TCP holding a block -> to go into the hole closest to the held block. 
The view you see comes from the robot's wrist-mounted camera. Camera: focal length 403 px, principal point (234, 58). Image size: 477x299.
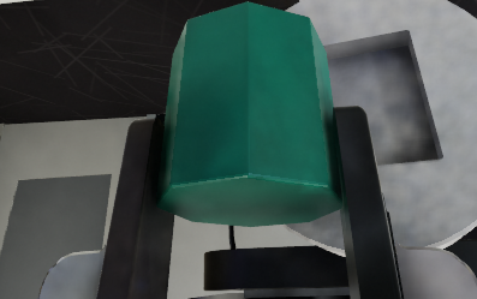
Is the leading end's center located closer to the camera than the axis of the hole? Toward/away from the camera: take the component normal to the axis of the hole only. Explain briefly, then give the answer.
Leading end at (276, 147), hole at (356, 98)
Gap along the axis ≈ 17.9 mm
Pushed straight in, it lands at (291, 163)
Its miss has a component of 30.8 px closer to the camera
Scale that way ≈ 3.09 px/mm
Offset = 30.8 / 3.09 = 10.0 mm
Answer: yes
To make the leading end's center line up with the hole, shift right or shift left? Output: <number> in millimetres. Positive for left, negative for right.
-27.4
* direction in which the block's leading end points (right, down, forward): [0.42, 0.51, 0.75]
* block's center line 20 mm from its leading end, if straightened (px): (254, 123)
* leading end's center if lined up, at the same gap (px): (350, 74)
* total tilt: 7°
